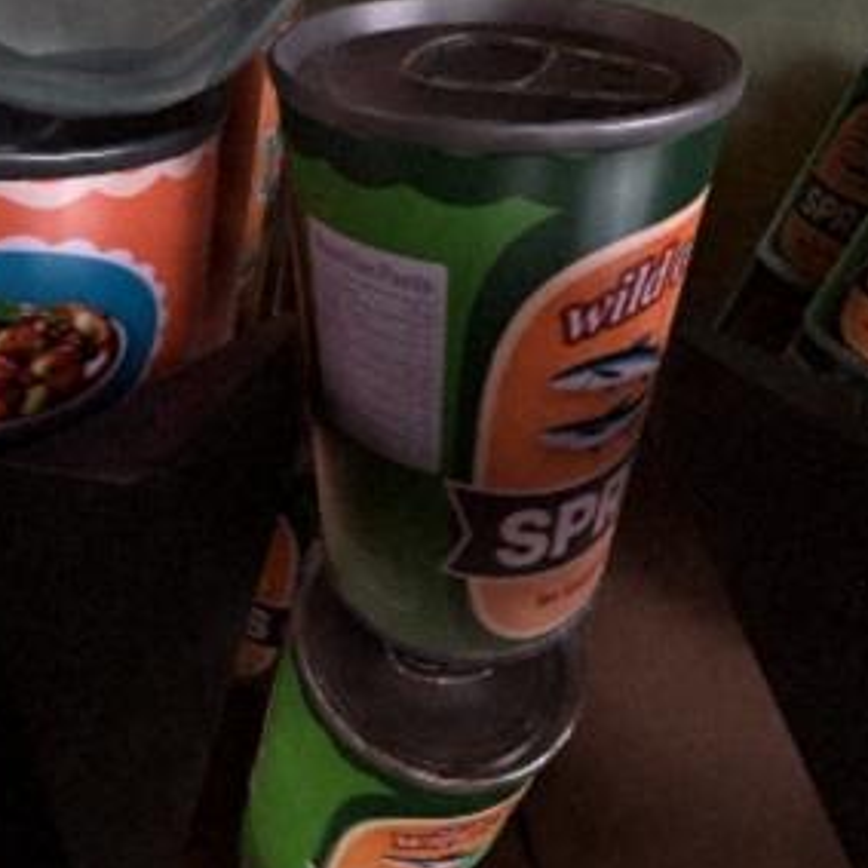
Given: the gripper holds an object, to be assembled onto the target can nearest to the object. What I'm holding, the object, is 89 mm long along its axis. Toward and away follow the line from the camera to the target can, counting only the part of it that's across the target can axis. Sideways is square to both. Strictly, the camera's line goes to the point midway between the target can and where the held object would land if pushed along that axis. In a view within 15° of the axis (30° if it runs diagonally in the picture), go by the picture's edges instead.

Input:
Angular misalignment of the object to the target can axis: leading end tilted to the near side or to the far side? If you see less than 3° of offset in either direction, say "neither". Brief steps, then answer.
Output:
If it were straight, the object would be seen about 43° from end-on
It's seen about 36° from end-on
Its back end leans 43 - 36 = 7° to the near side, so its leading end points to the far side
Answer: Far side

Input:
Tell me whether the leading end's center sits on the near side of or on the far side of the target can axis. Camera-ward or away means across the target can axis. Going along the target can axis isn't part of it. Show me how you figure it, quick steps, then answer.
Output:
Leading end at (461, 520), target can at (443, 610)
Gap along the axis ≈ 8.8 mm
Pushed straight on, it lands at (449, 549)
Its miss has a component of 56.9 px to the far side
Scale that way ≈ 4.51 px/mm
Offset = 56.9 / 4.51 = 12.6 mm
Answer: Far side

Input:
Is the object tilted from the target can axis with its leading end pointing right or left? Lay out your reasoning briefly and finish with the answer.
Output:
Leading end at (461, 520)
50 mm back along its center line: (477, 308)
If it were straight, that would be at (550, 305)
The difference has a component of 63.6 px left
At about 6.76 px/mm, that's 63.6 / 6.76 = 9.4 mm
Its back end leans asin(9.4 / 50) = 11° that way, so its leading end points right
Answer: Right
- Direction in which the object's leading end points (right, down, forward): [0.00, 0.83, 0.55]
